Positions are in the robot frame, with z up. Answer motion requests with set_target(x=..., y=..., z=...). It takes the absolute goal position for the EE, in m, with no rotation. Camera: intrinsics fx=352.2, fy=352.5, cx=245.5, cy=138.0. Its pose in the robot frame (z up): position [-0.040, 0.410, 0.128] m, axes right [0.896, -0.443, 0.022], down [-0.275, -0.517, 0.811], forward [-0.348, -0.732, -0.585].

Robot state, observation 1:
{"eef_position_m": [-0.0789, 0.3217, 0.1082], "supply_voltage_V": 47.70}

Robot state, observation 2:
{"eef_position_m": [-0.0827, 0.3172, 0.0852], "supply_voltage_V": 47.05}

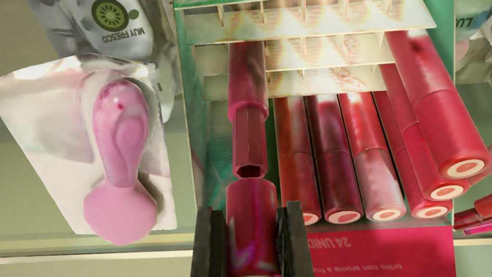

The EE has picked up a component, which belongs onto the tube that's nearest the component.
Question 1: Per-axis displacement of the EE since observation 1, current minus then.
[-0.0038, -0.0045, -0.0230]
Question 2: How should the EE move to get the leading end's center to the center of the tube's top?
set_target(x=-0.0842, y=0.3141, z=0.0765)
